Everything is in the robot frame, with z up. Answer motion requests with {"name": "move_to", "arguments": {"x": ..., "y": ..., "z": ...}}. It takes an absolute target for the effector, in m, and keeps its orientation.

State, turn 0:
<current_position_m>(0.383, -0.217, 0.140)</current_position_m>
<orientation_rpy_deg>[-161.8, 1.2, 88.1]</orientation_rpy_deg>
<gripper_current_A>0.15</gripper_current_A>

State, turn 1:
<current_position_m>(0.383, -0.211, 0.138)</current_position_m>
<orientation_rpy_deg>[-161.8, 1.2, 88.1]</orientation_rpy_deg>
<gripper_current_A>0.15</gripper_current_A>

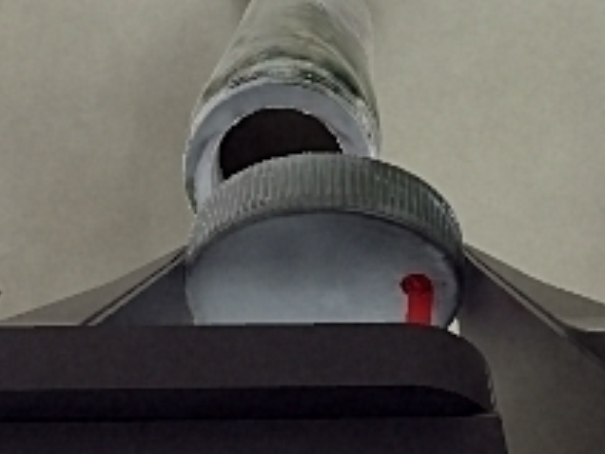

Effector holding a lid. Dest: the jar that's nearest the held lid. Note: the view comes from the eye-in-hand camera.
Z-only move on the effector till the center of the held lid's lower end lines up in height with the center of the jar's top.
{"name": "move_to", "arguments": {"x": 0.383, "y": -0.211, "z": 0.110}}
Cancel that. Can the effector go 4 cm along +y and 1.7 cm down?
{"name": "move_to", "arguments": {"x": 0.383, "y": -0.171, "z": 0.121}}
